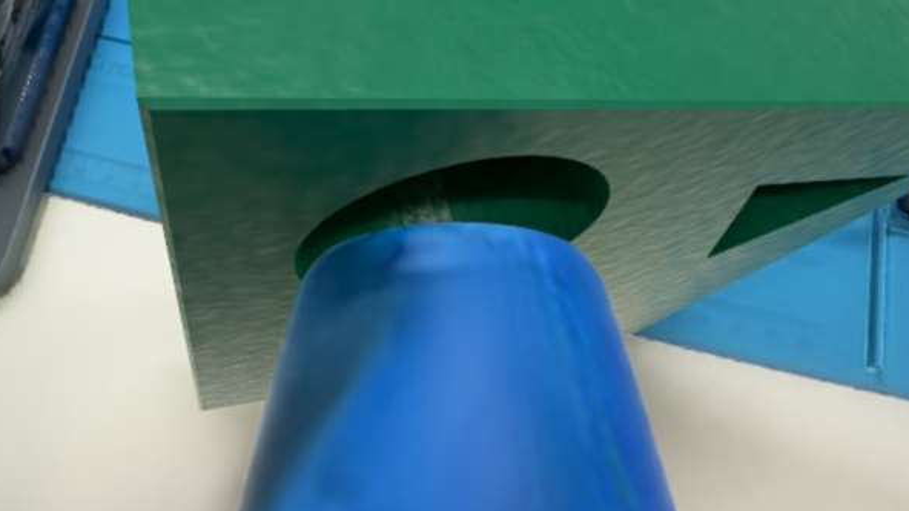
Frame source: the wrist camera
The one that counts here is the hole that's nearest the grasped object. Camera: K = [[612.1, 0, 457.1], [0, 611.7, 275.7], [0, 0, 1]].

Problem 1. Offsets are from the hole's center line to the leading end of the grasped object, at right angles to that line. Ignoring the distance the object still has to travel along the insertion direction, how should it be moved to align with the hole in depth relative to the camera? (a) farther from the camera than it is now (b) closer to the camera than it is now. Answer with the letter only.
a

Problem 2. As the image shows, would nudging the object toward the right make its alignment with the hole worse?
No

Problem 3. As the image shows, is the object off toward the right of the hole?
No

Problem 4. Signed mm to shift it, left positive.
-1.4 mm

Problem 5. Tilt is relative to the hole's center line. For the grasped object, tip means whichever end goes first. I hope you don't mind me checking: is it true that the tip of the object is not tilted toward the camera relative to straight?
Yes

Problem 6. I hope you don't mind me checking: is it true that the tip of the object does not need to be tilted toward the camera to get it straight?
No

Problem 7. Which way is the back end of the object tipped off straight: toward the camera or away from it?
The back end is tipped toward the camera.

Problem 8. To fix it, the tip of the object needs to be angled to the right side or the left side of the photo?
It needs to be angled to the left side.

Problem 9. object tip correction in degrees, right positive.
-12.3

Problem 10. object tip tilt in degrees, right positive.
12.3
